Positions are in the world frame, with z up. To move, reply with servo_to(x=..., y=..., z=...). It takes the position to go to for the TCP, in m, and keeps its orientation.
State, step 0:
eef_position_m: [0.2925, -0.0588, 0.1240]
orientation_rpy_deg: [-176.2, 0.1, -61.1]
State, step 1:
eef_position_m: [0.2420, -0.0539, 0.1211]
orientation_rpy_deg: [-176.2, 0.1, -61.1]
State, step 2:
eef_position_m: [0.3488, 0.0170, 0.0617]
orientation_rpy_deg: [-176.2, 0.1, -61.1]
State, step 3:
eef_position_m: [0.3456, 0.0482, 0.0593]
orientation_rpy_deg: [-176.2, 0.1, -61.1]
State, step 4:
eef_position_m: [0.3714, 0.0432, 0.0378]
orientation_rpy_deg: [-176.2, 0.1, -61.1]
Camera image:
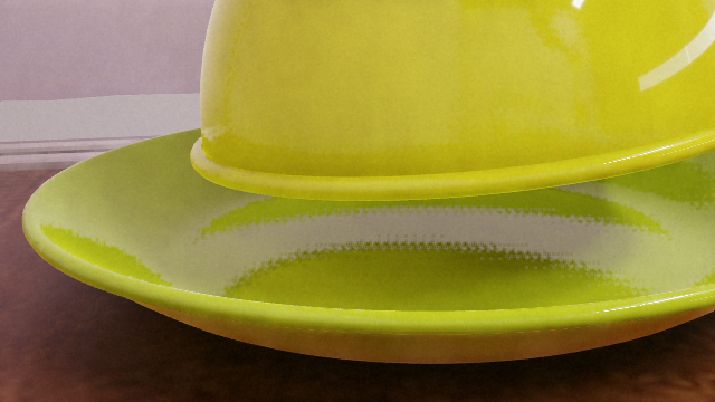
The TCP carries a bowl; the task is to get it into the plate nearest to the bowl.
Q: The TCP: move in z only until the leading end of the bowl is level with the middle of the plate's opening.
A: servo_to(x=0.3714, y=0.0432, z=0.0301)
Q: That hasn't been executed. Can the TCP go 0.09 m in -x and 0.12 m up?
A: servo_to(x=0.2814, y=0.0432, z=0.1578)
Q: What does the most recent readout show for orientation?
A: [-176.2, 0.1, -61.1]
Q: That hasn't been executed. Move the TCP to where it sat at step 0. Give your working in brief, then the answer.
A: Now at [0.3714, 0.0432, 0.0378]
Move by [-0.0789, -0.1020, 0.0862]
x: 0.3714 - 0.0789 = 0.2925
y: 0.0432 - 0.1020 = -0.0588
z: 0.0378 + 0.0862 = 0.1240
So: servo_to(x=0.2925, y=-0.0588, z=0.1240)
